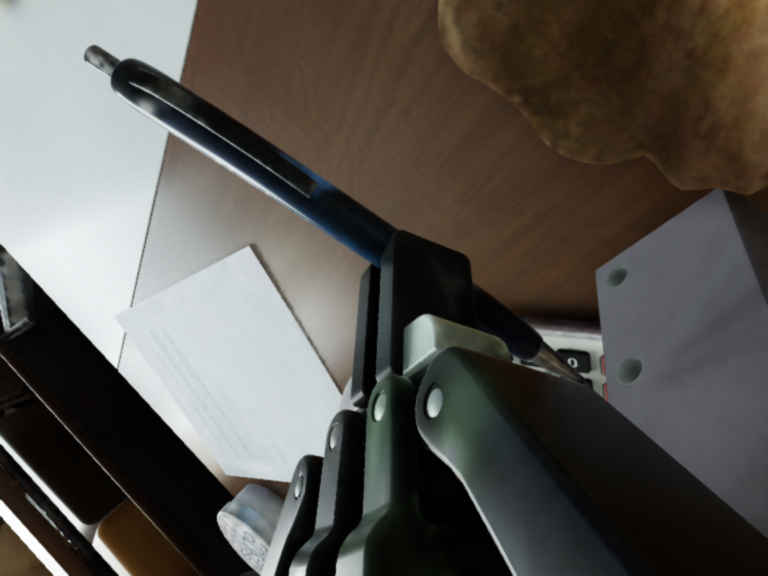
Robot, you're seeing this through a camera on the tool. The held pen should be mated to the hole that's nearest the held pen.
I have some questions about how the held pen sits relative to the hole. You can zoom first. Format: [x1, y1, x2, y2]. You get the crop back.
[440, 230, 670, 460]
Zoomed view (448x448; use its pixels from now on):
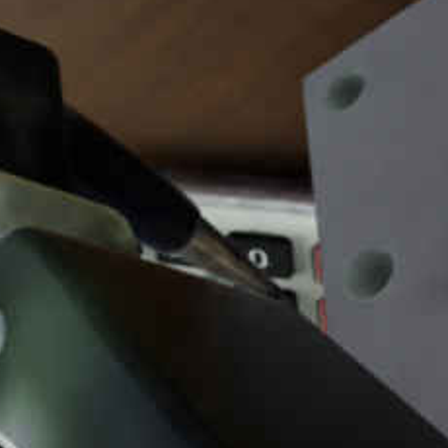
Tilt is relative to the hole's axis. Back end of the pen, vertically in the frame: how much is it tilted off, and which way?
6°, up
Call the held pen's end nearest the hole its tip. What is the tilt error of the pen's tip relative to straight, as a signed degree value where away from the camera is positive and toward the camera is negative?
-5°
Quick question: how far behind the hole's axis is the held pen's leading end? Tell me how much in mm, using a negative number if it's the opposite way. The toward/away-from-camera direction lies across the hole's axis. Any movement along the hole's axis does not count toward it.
1.3
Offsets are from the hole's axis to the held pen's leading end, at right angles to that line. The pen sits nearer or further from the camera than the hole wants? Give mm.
Further, 1.3 mm.
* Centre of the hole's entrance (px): (369, 272)
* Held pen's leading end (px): (279, 296)
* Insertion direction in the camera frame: [0.87, 0.44, 0.24]
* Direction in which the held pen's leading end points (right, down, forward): [0.83, 0.54, 0.15]
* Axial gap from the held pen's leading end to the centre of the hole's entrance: 9.7 mm
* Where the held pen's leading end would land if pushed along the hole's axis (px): (333, 323)
